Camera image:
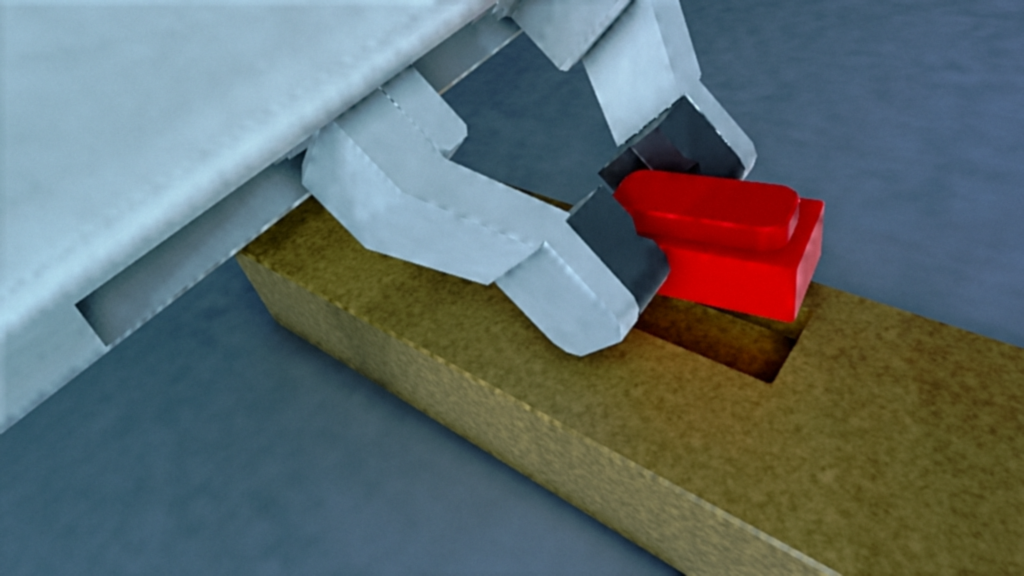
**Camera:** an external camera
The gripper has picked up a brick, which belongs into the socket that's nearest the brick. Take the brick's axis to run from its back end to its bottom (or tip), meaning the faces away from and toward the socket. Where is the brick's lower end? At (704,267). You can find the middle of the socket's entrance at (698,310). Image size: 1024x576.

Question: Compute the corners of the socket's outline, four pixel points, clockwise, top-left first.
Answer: (640,251), (814,311), (771,384), (590,309)
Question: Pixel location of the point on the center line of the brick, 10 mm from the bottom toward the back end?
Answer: (701,218)
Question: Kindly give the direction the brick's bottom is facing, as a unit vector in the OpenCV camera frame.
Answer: [0.24, 0.72, 0.65]
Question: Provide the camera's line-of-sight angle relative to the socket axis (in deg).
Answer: 43
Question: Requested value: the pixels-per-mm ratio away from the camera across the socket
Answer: 4.2
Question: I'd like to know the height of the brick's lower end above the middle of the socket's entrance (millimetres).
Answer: 11
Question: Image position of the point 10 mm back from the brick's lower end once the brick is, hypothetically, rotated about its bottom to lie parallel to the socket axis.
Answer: (706,218)
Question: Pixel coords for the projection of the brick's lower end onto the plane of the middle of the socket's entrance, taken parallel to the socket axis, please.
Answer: (702,312)
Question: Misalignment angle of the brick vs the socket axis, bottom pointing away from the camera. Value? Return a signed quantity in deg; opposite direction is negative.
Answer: -1
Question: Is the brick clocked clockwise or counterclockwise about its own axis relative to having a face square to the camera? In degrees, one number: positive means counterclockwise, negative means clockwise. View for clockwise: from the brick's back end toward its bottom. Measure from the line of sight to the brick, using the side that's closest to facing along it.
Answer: -22
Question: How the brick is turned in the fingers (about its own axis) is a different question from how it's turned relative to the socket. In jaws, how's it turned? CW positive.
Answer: -6°
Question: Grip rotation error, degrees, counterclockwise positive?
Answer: +6°
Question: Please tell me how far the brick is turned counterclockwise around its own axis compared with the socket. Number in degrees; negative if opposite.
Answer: 7
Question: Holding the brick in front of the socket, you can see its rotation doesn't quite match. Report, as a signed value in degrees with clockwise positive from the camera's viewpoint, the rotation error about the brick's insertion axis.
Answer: -7 degrees
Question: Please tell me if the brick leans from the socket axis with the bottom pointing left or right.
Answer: Right
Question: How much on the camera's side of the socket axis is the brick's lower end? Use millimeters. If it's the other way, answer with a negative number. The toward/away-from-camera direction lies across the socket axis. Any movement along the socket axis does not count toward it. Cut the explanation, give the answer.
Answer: 0
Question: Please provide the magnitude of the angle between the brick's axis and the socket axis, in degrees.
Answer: 4
